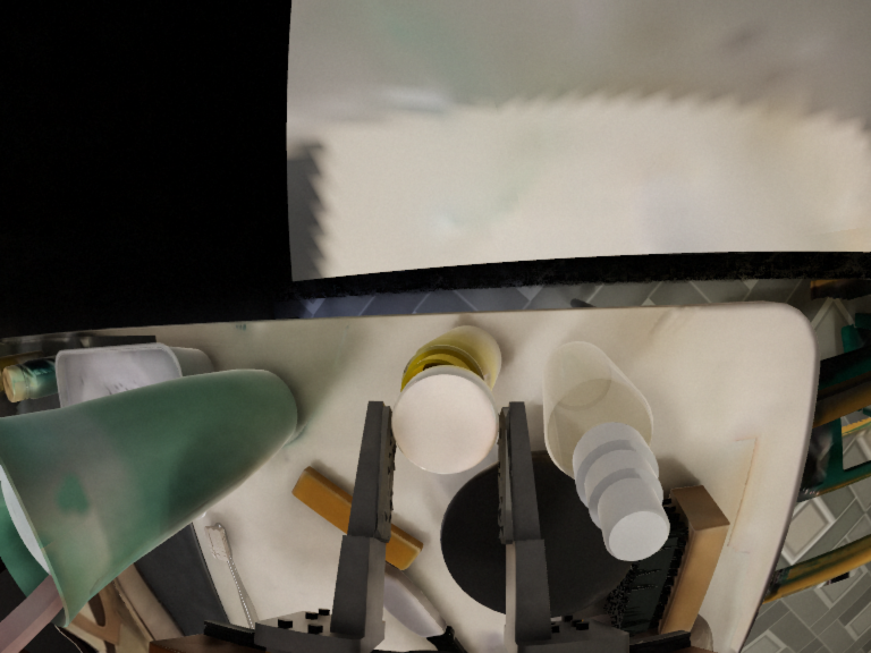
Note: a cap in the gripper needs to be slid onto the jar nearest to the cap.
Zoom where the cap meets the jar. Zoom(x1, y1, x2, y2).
zoom(360, 330, 560, 530)
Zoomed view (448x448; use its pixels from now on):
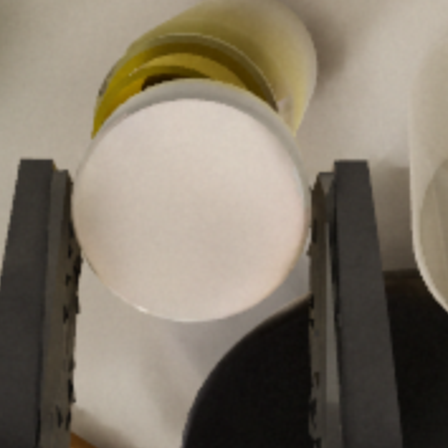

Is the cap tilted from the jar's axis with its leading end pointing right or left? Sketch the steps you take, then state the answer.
Leading end at (195, 188)
10 mm back along its center line: (191, 205)
If it were straight, that would be at (179, 210)
The difference has a component of 11.7 px right
At about 7.52 px/mm, that's 11.7 / 7.52 = 1.6 mm
Its back end leans asin(1.6 / 10) = 9° that way, so its leading end points left
Answer: left

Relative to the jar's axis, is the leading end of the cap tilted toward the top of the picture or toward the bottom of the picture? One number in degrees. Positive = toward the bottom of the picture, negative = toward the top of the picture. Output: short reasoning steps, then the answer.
Leading end at (195, 188)
10 mm back along its center line: (191, 205)
If it were straight, that would be at (179, 210)
The difference has a component of 6.1 px toward the top of the picture
At about 7.2 px/mm, that's 6.1 / 7.2 = 0.8 mm
Its back end leans asin(0.8 / 10) = 5° that way, so its leading end points toward the bottom of the picture
Answer: 5

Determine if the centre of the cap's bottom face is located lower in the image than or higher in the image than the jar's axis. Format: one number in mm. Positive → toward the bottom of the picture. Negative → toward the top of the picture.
1.5
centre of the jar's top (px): (170, 145)
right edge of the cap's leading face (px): (307, 190)
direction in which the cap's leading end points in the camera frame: [0.07, -0.02, 1.00]
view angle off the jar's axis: 20°
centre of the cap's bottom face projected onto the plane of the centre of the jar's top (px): (216, 157)
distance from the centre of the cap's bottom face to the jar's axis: 7.6 mm
